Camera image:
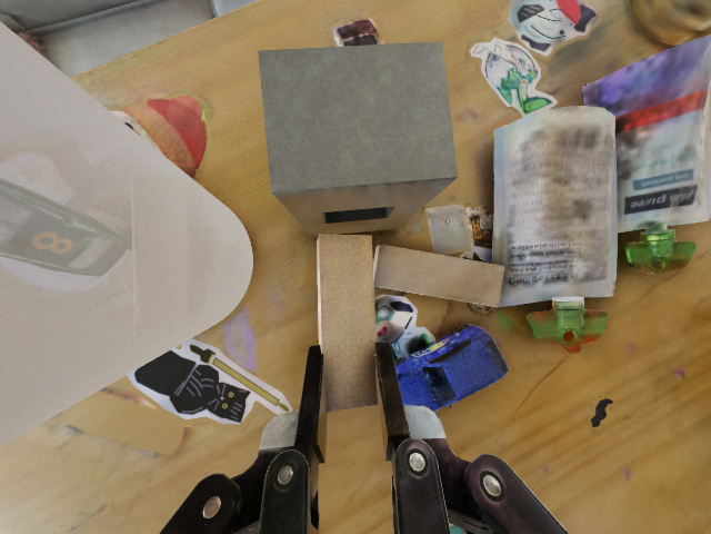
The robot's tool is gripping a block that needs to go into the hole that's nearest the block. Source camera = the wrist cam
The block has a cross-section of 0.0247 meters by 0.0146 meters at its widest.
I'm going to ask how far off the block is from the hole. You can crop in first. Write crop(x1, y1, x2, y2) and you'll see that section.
crop(200, 110, 460, 370)
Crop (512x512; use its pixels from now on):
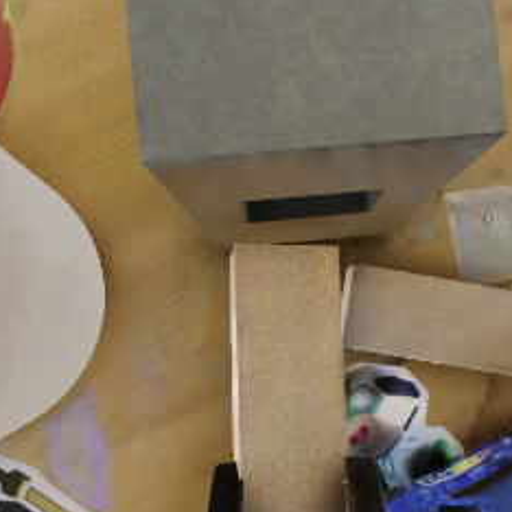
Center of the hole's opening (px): (310, 207)
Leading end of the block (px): (282, 251)
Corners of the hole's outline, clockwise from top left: (240, 201), (386, 188), (368, 212), (247, 223)
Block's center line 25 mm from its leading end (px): (285, 353)
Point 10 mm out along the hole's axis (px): (315, 250)
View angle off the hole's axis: 76.2°
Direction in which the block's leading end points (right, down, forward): [-0.04, -1.00, 0.09]
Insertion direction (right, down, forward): [-0.10, -0.99, 0.03]
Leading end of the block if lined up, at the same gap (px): (314, 242)
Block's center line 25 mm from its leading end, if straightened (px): (292, 352)

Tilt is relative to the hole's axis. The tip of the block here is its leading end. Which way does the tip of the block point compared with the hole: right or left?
Right

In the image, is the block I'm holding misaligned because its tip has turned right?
Yes

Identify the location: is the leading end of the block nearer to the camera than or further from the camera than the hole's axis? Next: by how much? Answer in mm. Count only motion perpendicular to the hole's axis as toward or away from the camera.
Further, 7.8 mm

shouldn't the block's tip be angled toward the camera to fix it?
yes

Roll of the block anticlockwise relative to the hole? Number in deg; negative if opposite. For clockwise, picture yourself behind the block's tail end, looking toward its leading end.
-10.4

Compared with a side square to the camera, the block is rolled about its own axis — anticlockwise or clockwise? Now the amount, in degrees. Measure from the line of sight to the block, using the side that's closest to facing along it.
Clockwise, 10.5°

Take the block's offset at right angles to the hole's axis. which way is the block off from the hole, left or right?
left

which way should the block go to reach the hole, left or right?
right
